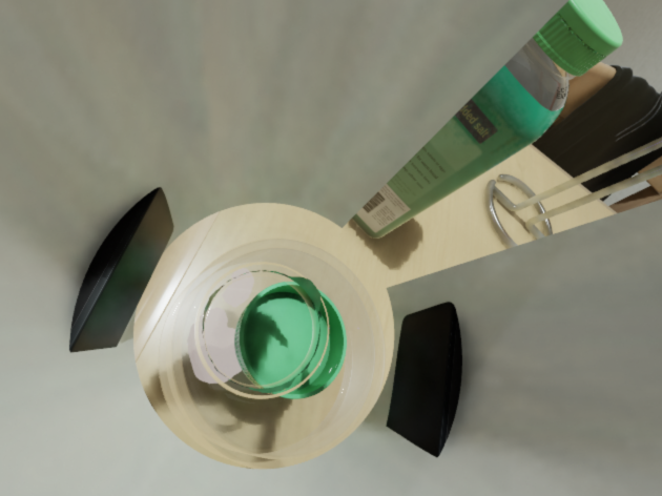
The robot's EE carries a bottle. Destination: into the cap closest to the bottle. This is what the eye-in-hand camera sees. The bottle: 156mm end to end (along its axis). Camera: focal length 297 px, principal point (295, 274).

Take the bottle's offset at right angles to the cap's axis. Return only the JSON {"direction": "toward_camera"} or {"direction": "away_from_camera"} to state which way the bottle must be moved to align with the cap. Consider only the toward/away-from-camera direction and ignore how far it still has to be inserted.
{"direction": "away_from_camera"}

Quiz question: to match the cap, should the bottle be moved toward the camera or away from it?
Away from it

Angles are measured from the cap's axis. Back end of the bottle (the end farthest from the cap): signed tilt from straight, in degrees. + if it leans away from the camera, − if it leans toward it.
-13°

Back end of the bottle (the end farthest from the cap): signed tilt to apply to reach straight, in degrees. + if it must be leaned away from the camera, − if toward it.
13°

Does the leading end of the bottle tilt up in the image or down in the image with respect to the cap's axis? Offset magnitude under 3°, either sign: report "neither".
neither
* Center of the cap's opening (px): (296, 336)
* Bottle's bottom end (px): (260, 328)
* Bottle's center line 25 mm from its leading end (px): (266, 326)
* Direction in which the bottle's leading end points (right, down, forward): [-0.20, 0.20, 0.96]
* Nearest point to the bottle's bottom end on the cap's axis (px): (302, 335)
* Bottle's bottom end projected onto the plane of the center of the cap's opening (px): (256, 330)
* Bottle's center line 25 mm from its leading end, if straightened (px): (278, 320)
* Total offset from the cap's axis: 21.7 mm
